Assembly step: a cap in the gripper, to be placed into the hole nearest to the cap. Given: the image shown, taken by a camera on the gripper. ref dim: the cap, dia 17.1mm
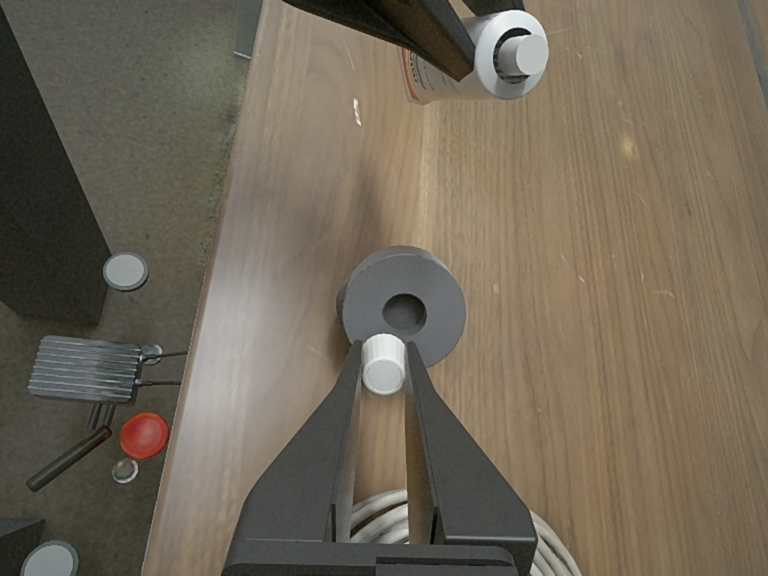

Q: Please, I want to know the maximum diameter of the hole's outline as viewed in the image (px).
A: 46 px
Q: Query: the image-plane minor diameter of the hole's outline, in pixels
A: 43 px
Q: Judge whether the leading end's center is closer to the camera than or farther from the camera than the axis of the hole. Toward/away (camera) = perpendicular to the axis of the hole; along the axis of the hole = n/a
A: Farther
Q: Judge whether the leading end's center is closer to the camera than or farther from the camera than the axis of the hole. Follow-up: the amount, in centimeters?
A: Farther, 0.3 cm
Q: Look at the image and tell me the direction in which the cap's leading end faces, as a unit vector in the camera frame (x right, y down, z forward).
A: [0.00, -0.31, 0.95]
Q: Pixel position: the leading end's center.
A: (383, 354)
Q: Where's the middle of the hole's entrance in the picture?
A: (404, 315)
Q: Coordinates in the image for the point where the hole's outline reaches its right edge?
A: (426, 312)
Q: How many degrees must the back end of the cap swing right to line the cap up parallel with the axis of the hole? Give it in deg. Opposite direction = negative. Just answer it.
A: 1
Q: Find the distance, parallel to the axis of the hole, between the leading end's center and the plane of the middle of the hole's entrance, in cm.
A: 3.5 cm
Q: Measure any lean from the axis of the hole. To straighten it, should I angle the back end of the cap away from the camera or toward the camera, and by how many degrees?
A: Toward the camera, 5 degrees
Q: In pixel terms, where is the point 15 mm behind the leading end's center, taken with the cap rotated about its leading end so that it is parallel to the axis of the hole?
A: (384, 370)
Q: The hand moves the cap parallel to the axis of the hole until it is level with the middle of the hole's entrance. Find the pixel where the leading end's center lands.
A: (382, 325)
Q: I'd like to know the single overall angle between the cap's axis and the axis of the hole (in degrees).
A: 5°
